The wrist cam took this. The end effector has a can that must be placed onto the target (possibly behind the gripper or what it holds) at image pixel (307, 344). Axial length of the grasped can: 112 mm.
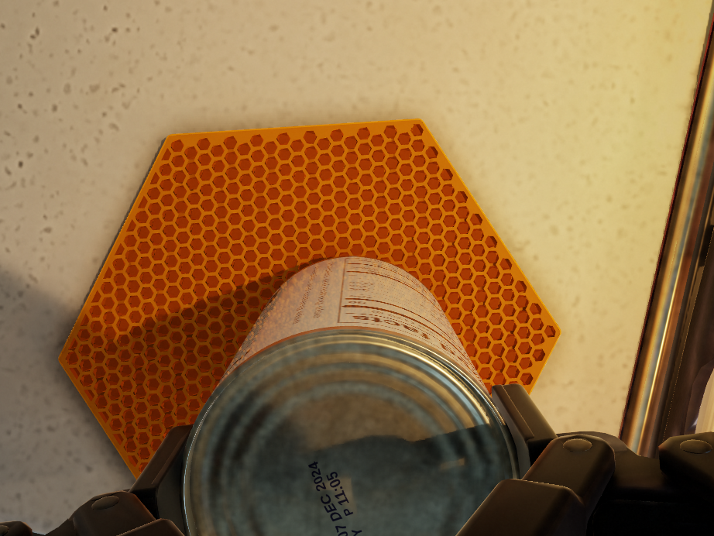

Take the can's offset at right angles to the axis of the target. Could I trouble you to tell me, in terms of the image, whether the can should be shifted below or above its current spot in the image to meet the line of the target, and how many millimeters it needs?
Above, 2.0 mm

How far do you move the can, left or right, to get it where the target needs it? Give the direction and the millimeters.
17.4 mm left

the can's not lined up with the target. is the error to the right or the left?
to the right

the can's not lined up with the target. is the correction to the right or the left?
to the left

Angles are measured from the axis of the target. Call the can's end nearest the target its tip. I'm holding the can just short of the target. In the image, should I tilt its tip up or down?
Down

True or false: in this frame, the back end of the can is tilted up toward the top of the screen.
False
